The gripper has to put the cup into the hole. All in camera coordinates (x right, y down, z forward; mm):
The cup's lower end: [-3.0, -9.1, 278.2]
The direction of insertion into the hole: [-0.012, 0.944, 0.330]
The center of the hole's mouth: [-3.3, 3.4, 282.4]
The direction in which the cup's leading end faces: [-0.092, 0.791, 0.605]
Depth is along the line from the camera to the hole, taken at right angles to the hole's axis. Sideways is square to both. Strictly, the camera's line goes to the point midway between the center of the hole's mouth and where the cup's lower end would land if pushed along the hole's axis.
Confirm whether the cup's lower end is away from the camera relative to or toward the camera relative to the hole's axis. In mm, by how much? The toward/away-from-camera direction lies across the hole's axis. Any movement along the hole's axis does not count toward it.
Away, 0.1 mm

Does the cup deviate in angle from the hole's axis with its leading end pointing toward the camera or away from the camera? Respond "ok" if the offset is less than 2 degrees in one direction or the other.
Away

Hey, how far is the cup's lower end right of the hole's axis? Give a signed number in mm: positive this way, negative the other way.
0.2

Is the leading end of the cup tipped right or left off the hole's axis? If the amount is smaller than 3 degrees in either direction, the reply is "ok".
Left
